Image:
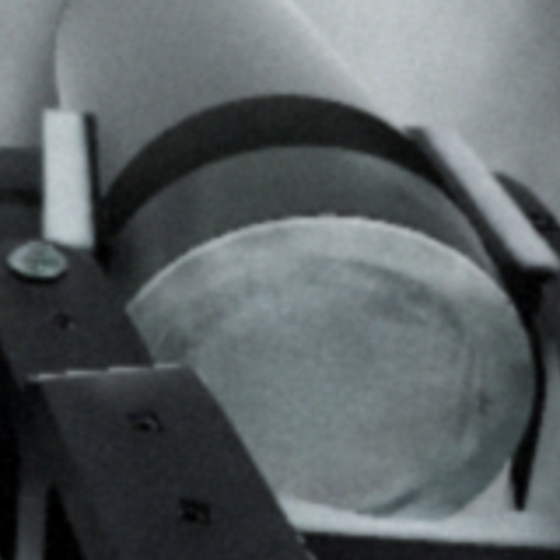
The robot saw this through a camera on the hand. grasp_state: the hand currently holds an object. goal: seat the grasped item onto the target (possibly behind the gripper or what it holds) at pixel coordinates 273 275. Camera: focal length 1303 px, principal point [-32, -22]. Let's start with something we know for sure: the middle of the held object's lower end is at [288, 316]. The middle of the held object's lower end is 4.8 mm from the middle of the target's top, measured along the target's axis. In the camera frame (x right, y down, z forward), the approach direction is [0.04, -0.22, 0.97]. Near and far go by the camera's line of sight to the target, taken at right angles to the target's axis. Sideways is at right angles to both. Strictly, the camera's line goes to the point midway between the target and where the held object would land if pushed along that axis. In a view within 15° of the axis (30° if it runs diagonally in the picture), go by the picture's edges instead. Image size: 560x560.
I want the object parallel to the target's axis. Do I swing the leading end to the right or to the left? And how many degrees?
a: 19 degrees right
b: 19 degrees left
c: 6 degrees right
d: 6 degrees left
d
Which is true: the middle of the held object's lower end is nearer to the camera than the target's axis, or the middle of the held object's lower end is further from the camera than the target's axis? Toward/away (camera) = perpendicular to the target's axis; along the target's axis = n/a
further
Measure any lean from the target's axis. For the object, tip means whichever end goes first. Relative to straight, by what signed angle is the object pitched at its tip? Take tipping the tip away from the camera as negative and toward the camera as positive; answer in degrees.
+9°
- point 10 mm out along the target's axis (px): [292, 320]
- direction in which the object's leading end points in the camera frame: [0.06, -0.40, 0.92]
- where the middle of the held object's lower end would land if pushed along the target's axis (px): [279, 294]
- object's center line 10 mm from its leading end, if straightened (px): [309, 365]
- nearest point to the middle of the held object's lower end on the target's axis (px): [282, 296]
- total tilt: 11 degrees
